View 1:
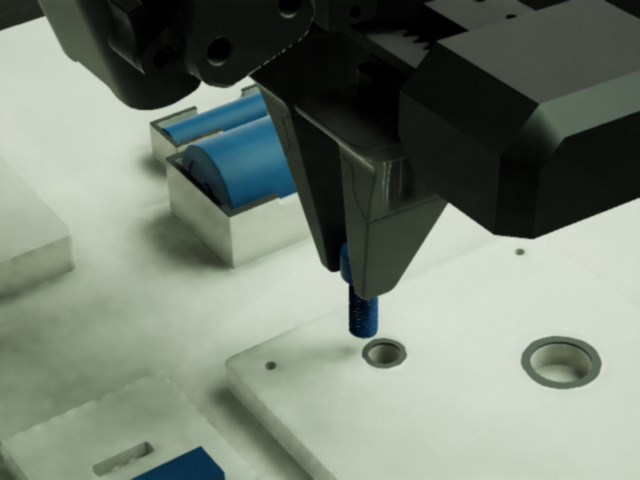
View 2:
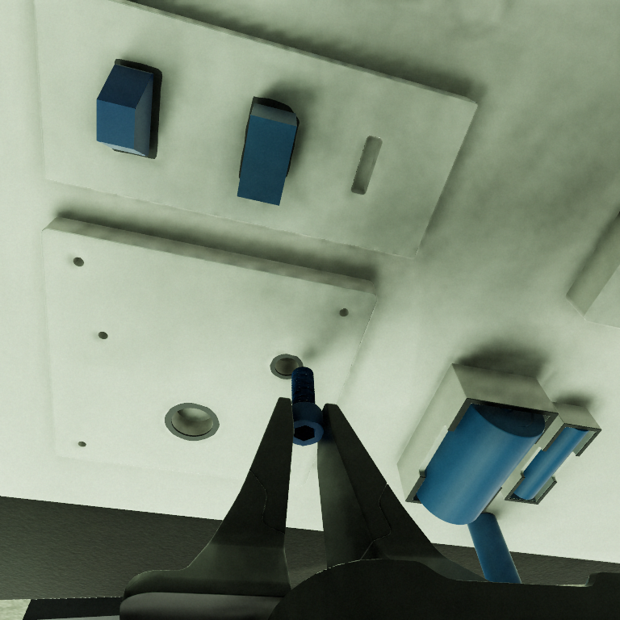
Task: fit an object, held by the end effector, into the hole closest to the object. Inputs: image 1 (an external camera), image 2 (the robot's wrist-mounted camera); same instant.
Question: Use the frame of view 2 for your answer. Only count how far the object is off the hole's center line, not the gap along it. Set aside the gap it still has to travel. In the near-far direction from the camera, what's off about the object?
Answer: It's too near the camera.

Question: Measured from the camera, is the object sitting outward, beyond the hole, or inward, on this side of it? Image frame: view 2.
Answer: Inward

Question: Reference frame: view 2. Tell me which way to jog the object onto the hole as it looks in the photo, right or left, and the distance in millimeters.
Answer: Left, 5.9 millimeters
